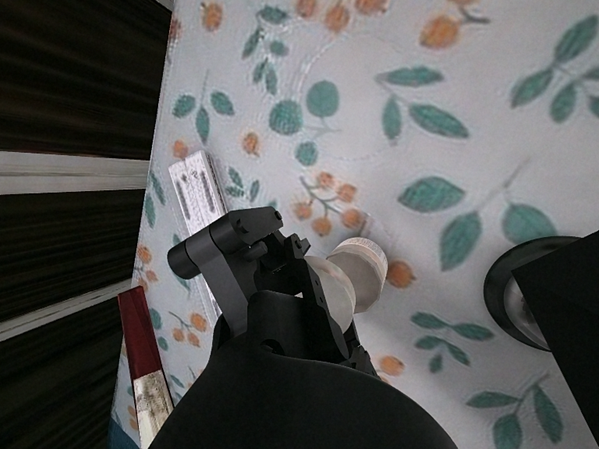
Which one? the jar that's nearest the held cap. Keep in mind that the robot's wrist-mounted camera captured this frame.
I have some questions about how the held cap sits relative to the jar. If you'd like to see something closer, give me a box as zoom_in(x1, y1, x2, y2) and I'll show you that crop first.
zoom_in(270, 180, 430, 340)
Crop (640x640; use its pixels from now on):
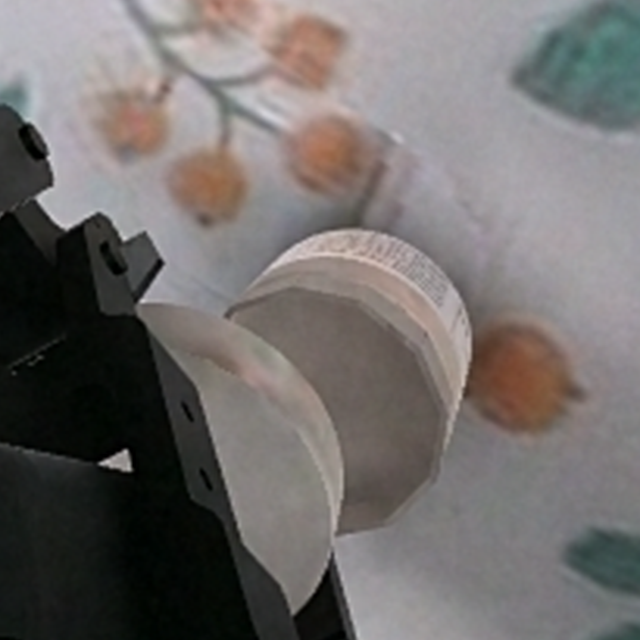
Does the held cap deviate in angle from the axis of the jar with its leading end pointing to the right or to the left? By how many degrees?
left, 6.0°
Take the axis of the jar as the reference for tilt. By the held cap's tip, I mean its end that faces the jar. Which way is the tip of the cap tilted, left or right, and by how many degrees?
Left, 6.0 degrees
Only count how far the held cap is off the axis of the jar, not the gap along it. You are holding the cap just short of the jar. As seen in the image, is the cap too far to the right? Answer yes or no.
No
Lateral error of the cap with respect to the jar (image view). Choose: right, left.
Left
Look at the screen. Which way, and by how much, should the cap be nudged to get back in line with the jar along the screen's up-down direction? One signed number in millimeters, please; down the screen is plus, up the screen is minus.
+2.9 mm
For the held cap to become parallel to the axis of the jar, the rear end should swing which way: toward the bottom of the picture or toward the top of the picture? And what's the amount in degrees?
up, 8.2°
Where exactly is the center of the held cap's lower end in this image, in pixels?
(170, 456)
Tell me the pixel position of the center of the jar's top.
(310, 413)
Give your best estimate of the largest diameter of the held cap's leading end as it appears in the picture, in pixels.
345 px
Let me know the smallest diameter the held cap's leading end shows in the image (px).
276 px
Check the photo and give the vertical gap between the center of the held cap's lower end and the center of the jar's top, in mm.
31.5 mm
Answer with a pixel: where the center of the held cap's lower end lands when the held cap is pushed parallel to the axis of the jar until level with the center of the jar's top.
(229, 385)
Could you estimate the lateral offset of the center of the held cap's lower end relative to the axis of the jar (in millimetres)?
15.9 mm
